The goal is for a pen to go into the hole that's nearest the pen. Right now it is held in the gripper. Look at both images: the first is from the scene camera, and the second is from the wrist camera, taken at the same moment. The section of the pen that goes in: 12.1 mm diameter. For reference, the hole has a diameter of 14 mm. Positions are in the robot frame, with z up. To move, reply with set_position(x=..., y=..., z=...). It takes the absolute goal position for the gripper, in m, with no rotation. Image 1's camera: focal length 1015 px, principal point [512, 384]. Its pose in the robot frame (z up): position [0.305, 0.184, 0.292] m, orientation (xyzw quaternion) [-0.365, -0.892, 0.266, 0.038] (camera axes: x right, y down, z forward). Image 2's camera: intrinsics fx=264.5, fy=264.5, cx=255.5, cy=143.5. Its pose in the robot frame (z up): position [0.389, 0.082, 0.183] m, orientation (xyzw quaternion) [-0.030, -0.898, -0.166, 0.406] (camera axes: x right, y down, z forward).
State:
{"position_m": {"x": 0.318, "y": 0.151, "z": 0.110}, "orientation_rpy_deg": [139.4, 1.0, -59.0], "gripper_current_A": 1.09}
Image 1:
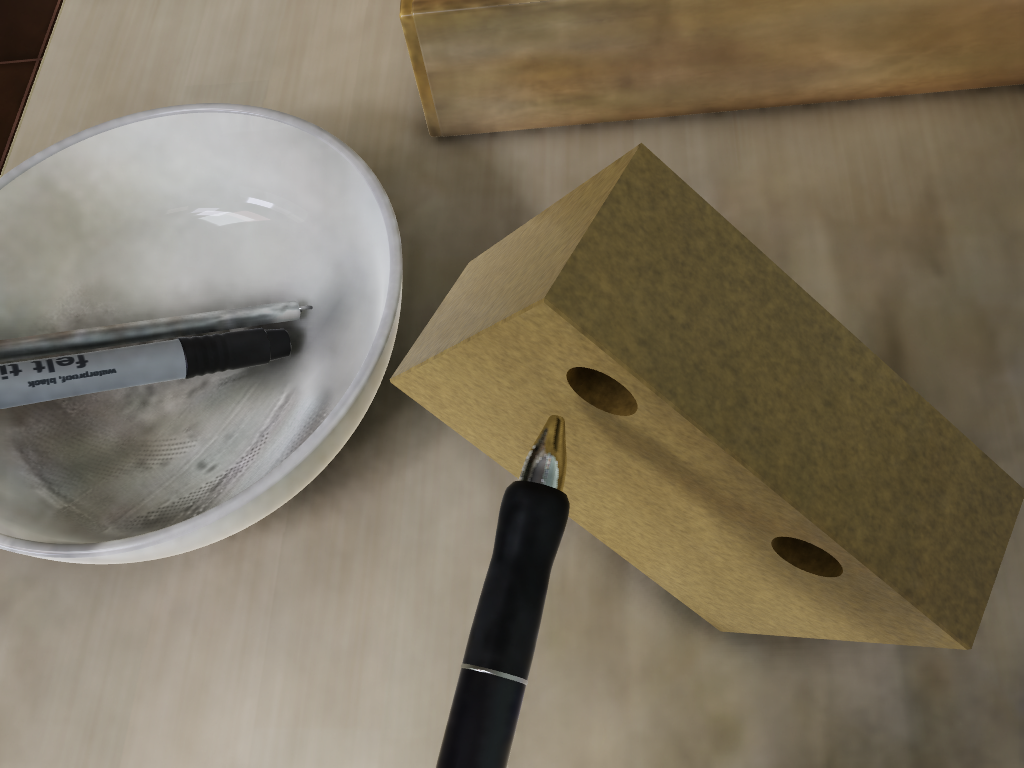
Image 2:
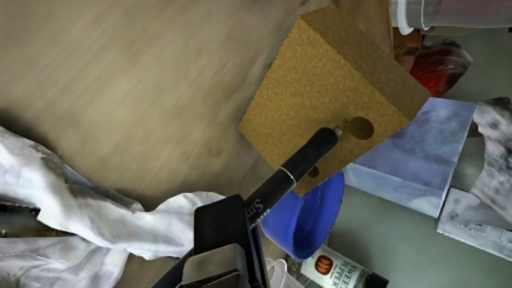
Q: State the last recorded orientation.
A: [139.4, 1.0, -59.0]
